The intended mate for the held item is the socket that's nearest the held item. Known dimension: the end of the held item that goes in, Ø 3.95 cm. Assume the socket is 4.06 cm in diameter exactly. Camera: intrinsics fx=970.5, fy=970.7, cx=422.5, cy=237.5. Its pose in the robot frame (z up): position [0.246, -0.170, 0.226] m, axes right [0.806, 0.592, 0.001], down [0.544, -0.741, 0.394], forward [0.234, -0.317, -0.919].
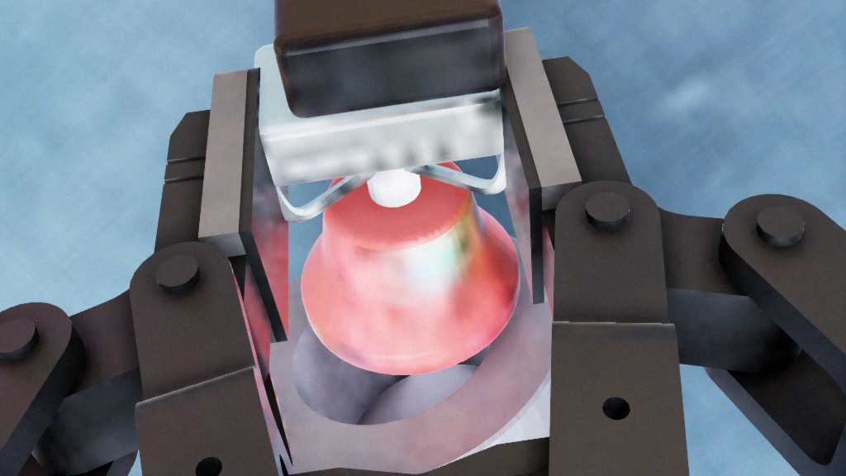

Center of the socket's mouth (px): [391, 338]
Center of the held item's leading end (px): [412, 292]
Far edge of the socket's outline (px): [366, 277]
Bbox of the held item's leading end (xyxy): [307, 216, 518, 379]
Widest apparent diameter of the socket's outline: 214 px
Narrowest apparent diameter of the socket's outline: 144 px
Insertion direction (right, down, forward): [0.29, 0.74, 0.61]
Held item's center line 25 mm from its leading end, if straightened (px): [368, 188]
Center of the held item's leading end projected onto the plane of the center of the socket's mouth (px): [427, 327]
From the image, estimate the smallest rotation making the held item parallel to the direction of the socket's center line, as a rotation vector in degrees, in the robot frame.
[-2, -8, 10]
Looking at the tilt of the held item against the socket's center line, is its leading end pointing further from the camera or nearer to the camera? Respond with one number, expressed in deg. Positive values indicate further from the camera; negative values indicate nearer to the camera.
10
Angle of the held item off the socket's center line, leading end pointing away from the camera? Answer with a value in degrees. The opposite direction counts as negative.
10
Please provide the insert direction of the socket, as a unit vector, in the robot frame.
[0.78, -0.57, -0.27]
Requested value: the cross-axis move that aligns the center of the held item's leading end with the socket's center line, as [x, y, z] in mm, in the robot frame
[-4.1, -5.9, 0.4]
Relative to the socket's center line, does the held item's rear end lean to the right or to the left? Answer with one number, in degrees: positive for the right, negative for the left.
8
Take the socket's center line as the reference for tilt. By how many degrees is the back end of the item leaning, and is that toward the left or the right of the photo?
8°, toward the right.
